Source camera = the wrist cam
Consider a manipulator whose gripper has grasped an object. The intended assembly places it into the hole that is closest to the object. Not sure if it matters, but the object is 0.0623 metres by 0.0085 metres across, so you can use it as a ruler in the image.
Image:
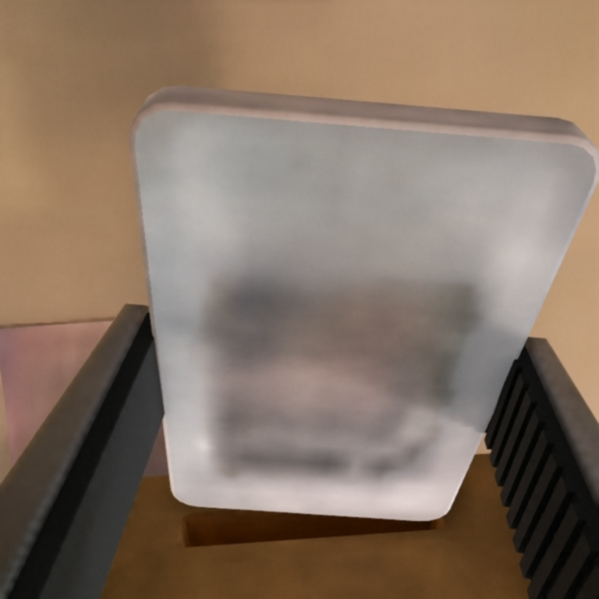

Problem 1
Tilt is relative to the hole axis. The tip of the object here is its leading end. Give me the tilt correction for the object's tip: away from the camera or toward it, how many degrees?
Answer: Toward the camera, 7°
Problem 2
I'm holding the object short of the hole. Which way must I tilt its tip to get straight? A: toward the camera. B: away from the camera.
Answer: A
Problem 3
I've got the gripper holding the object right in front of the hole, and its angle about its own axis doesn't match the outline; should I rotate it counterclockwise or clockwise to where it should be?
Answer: Rotate it 5° counterclockwise.
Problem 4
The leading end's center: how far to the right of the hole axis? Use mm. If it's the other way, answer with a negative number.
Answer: -0.2
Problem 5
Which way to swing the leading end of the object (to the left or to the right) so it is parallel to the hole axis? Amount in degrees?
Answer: right, 6 degrees
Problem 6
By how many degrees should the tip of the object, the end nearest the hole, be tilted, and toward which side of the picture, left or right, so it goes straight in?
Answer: 6° to the right
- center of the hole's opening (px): (311, 521)
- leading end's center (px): (309, 499)
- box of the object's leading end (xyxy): [181, 476, 435, 524]
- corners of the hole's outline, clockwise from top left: (181, 513), (436, 495), (446, 528), (176, 548)
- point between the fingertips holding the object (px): (330, 348)
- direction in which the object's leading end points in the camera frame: [-0.08, 0.77, 0.63]
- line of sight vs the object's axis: 32 degrees
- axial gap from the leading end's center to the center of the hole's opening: 8.0 mm
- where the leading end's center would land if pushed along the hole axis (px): (310, 521)
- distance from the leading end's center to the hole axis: 0.2 mm
